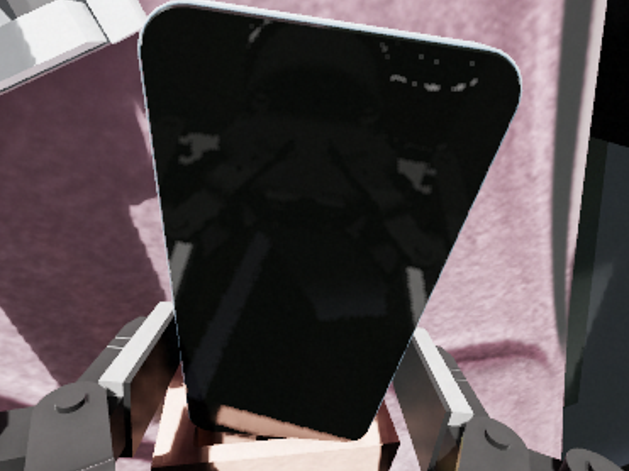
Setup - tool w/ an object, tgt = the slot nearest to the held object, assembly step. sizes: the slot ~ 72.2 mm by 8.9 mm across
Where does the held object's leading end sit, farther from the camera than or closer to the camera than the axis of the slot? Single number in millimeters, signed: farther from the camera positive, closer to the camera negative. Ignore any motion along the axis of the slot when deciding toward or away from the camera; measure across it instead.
-0.5

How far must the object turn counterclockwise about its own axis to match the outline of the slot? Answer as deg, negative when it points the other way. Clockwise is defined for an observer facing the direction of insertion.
10

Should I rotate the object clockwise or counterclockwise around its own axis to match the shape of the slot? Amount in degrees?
Counterclockwise, 10 degrees

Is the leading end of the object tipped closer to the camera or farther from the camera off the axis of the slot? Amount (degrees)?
Farther, 7 degrees
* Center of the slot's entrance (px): (283, 428)
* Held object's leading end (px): (278, 427)
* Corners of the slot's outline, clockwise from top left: (195, 425), (361, 411), (367, 430), (192, 447)
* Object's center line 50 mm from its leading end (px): (290, 355)
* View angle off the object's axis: 25 degrees
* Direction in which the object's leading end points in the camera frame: [-0.14, 0.81, 0.56]
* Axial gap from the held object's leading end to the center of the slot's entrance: 0.5 mm
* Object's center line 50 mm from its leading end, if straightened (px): (290, 340)
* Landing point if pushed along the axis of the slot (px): (278, 428)
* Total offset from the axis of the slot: 2.4 mm
